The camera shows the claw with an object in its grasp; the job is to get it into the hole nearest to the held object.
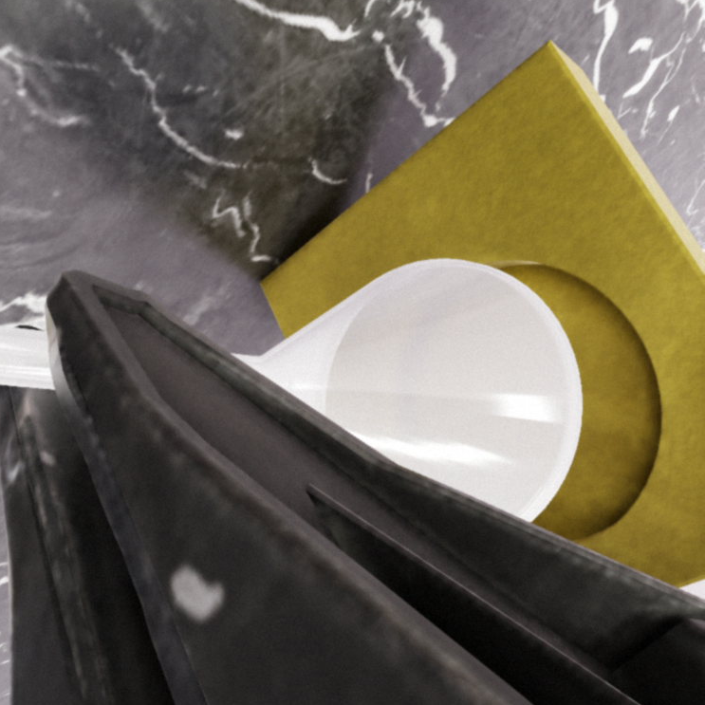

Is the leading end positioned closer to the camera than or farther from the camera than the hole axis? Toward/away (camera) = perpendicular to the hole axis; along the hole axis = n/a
Farther
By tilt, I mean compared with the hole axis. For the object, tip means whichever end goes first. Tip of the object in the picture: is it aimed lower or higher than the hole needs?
lower
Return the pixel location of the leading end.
(438, 403)
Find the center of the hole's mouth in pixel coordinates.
(504, 407)
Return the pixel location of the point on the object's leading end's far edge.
(323, 426)
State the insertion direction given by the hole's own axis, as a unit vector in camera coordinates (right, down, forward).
[0.58, -0.02, 0.82]
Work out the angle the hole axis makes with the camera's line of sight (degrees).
23
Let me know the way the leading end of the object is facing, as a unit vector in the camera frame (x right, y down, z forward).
[0.58, 0.12, 0.81]
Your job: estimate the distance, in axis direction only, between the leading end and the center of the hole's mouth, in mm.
7.7
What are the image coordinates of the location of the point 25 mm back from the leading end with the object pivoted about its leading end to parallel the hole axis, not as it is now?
(373, 415)
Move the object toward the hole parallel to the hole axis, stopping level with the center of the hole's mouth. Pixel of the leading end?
(454, 400)
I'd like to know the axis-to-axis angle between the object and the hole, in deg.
8
